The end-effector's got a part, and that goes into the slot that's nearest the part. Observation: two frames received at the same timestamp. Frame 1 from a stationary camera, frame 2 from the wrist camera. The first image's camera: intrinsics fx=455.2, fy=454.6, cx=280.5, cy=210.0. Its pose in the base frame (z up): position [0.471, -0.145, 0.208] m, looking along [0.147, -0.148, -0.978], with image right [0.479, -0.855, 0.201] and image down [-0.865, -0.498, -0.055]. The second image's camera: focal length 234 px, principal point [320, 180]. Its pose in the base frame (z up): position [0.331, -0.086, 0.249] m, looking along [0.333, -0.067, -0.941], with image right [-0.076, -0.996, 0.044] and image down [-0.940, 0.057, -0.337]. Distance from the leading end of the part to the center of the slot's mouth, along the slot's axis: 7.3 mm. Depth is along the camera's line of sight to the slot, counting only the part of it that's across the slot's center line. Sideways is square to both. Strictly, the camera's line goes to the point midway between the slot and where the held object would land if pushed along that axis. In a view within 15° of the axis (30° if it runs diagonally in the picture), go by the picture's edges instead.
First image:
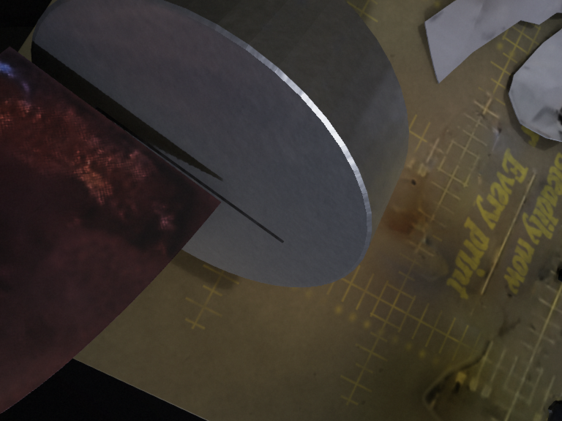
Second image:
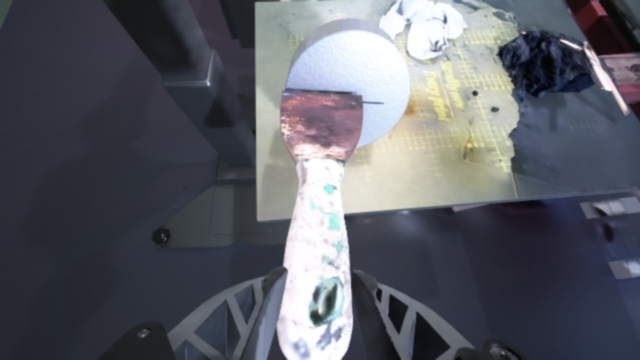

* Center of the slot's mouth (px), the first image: [192, 176]
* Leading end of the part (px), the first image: [119, 127]
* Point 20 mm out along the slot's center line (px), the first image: [159, 218]
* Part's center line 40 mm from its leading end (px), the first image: [25, 218]
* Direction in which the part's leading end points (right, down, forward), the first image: [0.45, -0.72, 0.52]
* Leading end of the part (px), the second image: [322, 93]
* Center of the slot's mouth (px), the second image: [346, 101]
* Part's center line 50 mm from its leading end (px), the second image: [321, 121]
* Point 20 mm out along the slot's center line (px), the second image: [348, 111]
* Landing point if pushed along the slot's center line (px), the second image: [322, 89]
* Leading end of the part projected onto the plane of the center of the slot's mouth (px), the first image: [133, 113]
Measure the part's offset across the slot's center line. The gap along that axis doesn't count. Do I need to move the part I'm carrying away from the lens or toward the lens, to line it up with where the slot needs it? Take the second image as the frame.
I need to move it away from the lens.
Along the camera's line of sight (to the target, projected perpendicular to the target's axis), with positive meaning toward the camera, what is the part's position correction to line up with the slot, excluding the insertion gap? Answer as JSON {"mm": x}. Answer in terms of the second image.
{"mm": -16.0}
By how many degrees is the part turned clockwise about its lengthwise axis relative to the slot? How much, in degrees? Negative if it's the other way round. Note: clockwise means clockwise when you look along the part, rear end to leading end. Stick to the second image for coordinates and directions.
0
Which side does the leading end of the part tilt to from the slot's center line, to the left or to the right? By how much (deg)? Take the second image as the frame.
Right, 1°
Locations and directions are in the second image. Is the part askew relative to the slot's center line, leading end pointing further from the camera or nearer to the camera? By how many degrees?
0°
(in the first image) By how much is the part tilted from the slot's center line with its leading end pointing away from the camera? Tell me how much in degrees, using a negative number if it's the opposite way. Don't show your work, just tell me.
-1
